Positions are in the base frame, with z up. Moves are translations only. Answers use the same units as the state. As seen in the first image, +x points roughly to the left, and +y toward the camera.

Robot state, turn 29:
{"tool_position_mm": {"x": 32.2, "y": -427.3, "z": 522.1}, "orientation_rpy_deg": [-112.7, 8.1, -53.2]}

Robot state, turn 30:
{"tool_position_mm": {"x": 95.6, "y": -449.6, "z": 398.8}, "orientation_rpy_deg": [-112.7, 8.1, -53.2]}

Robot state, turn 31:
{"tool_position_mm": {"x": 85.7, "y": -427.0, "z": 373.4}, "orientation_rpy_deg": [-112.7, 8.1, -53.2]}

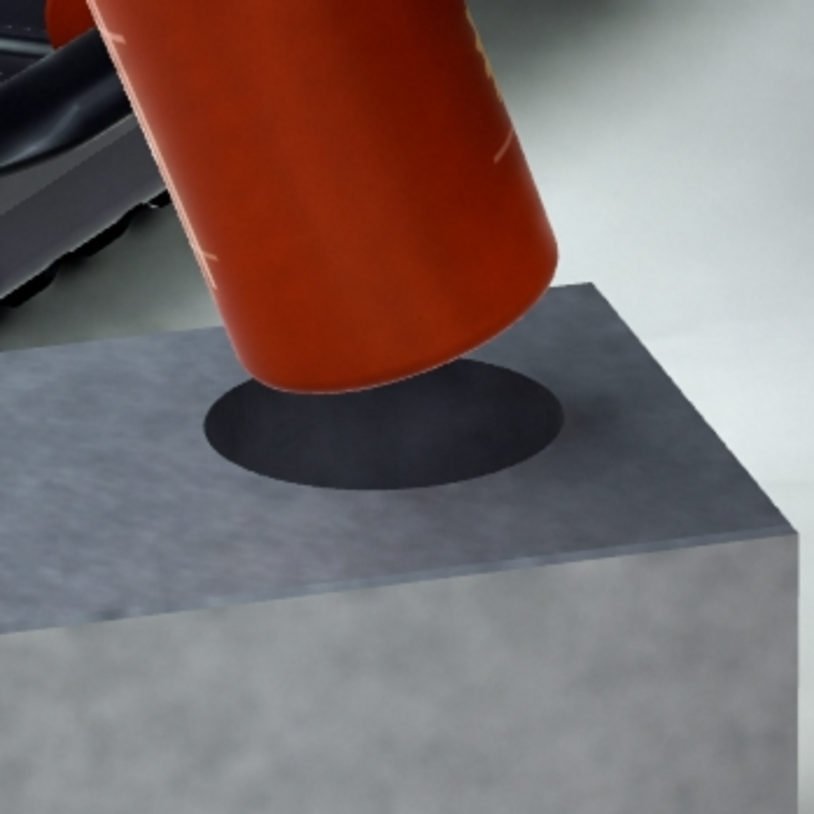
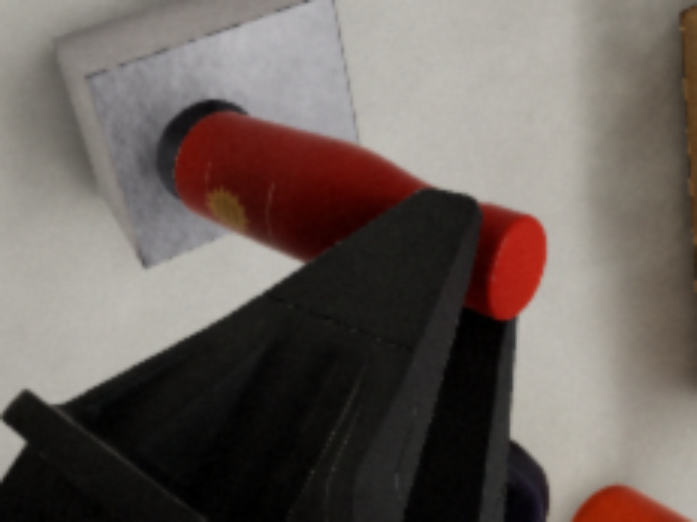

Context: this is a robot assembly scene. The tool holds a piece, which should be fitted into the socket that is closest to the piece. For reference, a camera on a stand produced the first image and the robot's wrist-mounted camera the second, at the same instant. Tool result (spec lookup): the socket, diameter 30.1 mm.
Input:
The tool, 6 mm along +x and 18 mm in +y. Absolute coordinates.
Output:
{"x": 91.7, "y": -409.0, "z": 373.4}
